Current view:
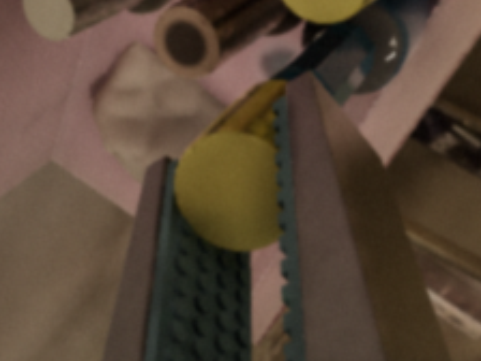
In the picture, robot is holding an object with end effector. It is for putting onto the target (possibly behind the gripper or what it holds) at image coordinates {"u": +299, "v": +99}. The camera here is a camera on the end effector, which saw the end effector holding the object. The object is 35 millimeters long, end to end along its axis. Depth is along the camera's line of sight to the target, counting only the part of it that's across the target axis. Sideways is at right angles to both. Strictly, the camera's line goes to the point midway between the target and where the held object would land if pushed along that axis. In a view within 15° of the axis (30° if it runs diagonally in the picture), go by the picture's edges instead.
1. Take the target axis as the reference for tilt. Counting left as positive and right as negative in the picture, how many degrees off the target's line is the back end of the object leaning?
-2°
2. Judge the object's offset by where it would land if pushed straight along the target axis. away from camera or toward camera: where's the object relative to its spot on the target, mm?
toward camera, 2.1 mm
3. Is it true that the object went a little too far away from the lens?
No
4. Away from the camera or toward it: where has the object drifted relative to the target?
Toward it
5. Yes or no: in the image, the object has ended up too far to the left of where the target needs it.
No
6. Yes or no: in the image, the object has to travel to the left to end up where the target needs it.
Yes
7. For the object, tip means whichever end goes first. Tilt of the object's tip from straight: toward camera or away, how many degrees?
Away, 14°
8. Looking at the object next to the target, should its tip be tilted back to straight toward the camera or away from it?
Its tip should be tilted back toward the camera.
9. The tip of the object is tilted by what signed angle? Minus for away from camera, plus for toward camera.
-14°
